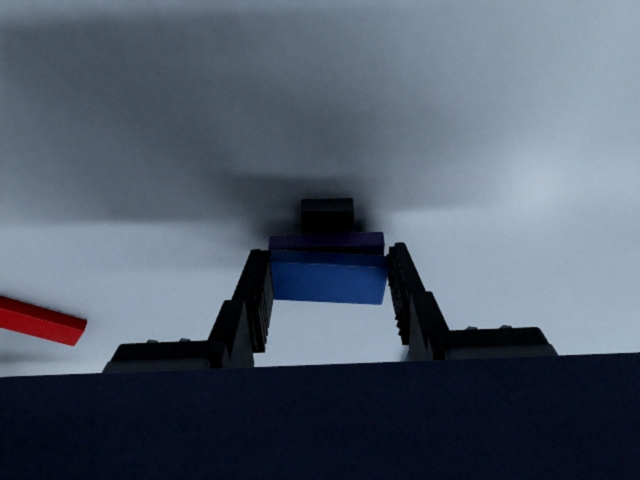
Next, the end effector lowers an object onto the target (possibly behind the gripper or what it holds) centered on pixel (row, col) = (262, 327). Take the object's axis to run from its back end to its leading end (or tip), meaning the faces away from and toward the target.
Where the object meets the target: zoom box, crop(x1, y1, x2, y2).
crop(160, 160, 410, 410)
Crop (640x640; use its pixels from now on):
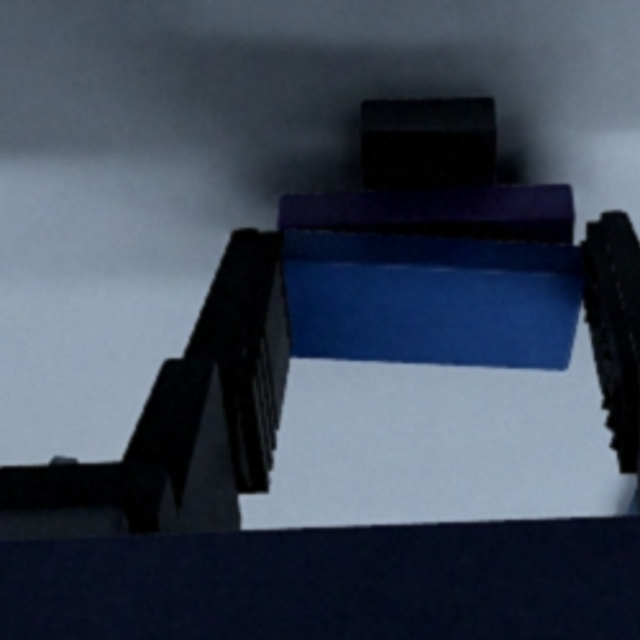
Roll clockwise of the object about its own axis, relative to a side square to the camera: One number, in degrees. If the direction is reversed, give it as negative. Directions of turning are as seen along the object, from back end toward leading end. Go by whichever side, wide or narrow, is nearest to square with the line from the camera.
+5.5
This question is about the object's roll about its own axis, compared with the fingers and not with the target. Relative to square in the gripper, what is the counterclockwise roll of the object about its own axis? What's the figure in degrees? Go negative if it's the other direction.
-7.5
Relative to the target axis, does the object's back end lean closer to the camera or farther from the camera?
closer
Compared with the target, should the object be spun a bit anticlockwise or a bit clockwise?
anticlockwise
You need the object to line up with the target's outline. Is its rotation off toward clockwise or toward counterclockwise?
It's off toward clockwise.
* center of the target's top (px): (427, 263)
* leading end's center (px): (428, 286)
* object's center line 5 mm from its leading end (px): (428, 309)
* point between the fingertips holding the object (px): (431, 270)
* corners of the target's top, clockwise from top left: (273, 226), (578, 215), (571, 297), (290, 306)
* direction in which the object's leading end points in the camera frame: [0.00, -0.61, 0.79]
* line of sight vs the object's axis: 41.3 degrees
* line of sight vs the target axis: 52.9 degrees
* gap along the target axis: 4.2 mm
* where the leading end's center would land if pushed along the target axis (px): (427, 263)
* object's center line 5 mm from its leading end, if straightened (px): (428, 314)
